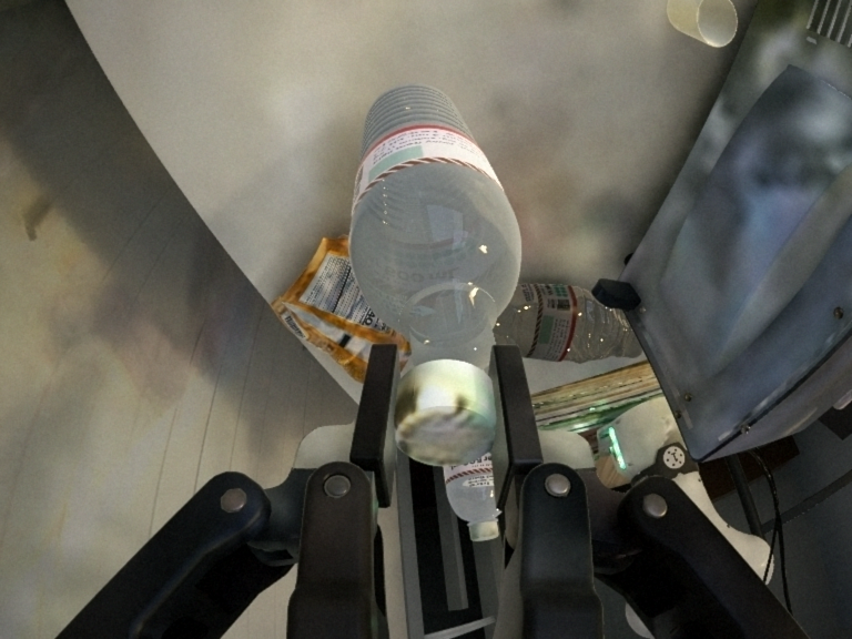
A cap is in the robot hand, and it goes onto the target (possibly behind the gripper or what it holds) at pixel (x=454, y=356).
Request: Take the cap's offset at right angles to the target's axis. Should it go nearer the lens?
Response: Yes

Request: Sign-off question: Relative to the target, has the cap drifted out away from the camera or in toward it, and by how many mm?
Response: Out away from the camera, 2.6 mm

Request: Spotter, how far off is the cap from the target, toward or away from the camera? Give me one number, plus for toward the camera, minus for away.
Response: -2.6 mm

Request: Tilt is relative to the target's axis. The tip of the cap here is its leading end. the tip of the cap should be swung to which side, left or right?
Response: left

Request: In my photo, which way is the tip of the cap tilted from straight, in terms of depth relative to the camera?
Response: Away from the camera

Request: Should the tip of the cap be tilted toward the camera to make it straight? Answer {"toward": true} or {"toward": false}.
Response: {"toward": true}

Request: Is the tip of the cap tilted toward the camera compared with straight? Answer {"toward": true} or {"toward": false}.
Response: {"toward": false}

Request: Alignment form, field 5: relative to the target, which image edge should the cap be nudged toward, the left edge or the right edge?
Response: Right edge
